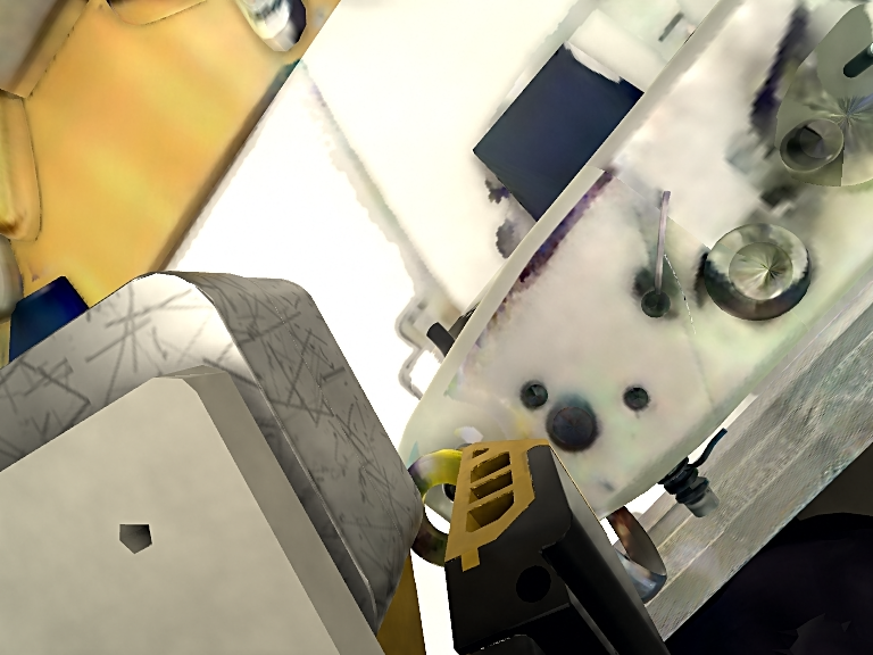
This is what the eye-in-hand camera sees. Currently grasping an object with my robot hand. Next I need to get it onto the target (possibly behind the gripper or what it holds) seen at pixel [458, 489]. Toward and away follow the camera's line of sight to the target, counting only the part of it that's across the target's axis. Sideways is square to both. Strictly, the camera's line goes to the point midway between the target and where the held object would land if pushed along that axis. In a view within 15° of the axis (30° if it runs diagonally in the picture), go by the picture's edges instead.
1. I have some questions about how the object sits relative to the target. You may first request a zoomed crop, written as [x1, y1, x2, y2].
[370, 410, 540, 580]
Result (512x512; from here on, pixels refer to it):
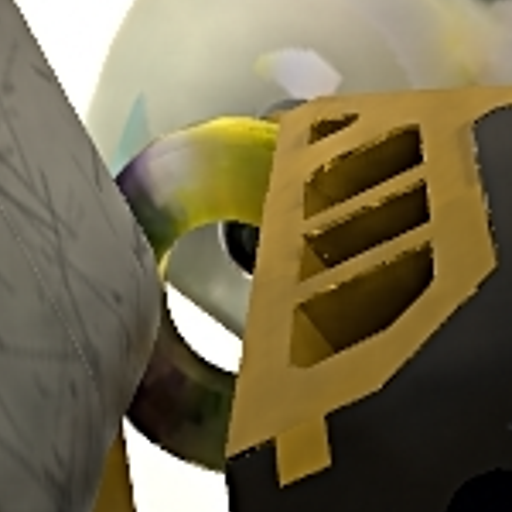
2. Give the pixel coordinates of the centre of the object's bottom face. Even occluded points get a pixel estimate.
[240, 288]
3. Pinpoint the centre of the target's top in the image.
[266, 239]
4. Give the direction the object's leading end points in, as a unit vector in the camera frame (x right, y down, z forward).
[0.21, -0.03, 0.98]
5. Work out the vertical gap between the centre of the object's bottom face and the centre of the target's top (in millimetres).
9 mm
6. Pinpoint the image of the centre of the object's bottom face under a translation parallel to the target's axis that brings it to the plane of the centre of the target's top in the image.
[255, 257]
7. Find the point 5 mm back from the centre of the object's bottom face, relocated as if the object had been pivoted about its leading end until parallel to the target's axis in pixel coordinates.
[231, 306]
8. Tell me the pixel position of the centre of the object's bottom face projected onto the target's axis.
[252, 268]
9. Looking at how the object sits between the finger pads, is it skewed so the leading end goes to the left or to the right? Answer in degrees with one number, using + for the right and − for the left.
0
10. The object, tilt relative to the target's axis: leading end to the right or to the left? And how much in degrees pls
0°
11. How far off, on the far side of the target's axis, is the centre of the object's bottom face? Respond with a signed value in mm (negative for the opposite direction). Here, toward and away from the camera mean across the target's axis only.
3
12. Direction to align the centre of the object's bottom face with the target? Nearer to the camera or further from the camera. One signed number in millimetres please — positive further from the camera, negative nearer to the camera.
-3
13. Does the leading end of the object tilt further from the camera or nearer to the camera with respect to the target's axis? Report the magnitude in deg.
0°
